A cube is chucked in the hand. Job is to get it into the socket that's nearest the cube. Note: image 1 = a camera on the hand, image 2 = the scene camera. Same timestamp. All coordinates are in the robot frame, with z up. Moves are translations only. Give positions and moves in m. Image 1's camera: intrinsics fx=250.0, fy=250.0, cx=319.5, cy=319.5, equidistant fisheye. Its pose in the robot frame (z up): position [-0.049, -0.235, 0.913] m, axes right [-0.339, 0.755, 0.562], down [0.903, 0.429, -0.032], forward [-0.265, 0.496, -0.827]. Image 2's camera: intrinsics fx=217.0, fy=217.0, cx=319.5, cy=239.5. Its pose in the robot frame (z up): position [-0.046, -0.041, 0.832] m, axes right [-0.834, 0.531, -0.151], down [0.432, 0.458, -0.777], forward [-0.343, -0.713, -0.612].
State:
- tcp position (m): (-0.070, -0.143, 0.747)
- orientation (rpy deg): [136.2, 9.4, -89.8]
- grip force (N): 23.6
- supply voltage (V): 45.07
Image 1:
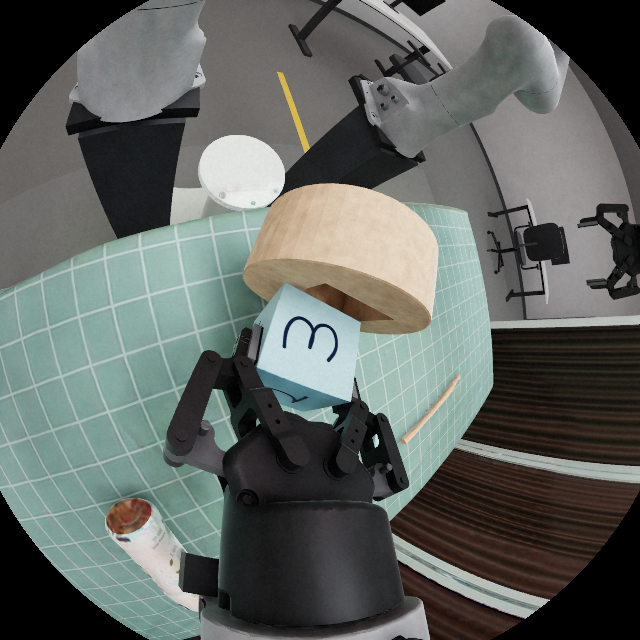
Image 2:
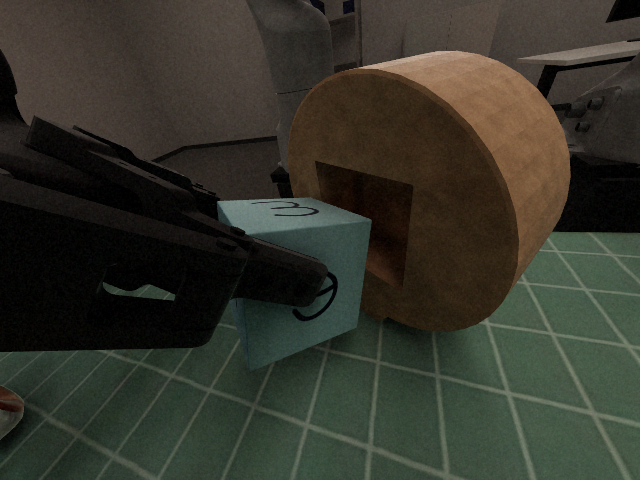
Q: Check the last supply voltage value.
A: 45.07 V
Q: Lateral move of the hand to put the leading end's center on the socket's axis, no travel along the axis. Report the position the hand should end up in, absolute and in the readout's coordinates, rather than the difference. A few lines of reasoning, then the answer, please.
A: Now at (-0.070, -0.143, 0.747)
Move by (-0.001, 0.011, 0.023)
x: -0.070 - 0.001 = -0.071
y: -0.143 + 0.011 = -0.132
z: 0.747 + 0.023 = 0.770
Final answer: (-0.071, -0.132, 0.770)
